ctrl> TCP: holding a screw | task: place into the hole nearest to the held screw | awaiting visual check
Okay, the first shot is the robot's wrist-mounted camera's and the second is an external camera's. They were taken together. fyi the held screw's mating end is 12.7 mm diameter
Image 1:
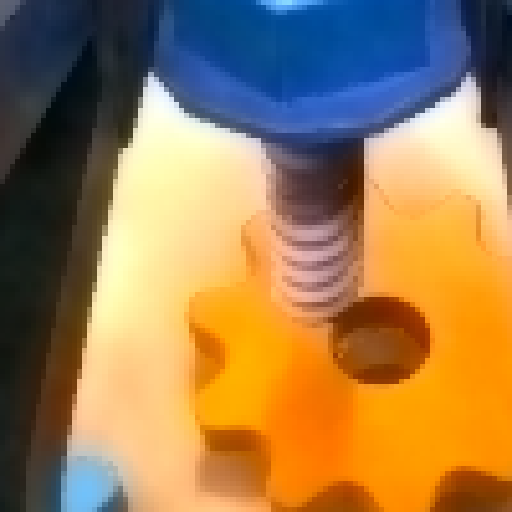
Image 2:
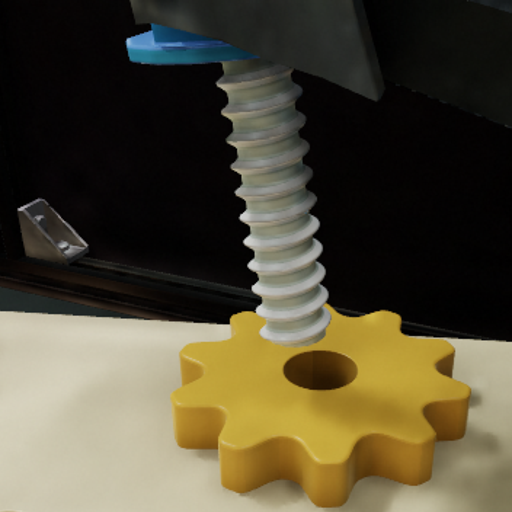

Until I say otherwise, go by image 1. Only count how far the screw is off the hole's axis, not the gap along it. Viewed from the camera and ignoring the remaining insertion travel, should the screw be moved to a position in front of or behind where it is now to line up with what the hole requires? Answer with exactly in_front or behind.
in_front
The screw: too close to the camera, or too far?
Too far
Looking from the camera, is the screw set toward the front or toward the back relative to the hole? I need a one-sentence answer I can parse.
It is set toward the back.
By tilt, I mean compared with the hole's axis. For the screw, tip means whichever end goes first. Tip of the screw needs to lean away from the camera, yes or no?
Yes
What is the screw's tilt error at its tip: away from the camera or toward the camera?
The tip is off by 8° toward the camera.
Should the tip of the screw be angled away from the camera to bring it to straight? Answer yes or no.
yes
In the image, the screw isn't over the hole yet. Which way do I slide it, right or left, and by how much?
Right, 8 mm
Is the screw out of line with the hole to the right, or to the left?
left
